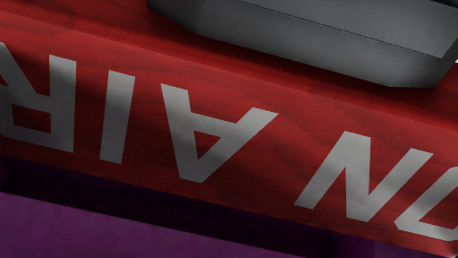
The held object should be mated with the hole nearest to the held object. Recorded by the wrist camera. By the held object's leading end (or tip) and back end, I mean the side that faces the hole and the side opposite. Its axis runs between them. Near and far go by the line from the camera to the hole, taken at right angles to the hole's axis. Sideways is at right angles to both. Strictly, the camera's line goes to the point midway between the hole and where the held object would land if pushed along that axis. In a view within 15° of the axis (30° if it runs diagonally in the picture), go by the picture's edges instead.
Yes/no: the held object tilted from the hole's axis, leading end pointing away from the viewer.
no

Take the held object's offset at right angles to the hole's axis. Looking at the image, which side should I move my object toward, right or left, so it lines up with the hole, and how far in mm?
Left, 5.4 mm

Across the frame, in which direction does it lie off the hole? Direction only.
right
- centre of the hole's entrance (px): x=185, y=197
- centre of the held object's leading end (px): x=232, y=177
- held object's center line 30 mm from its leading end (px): x=303, y=29
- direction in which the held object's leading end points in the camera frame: [-0.25, 0.61, 0.75]
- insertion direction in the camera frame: [-0.22, 0.46, 0.86]
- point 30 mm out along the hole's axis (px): x=220, y=118
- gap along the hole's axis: 17.0 mm
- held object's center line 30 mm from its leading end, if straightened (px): x=299, y=67
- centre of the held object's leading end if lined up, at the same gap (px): x=202, y=159
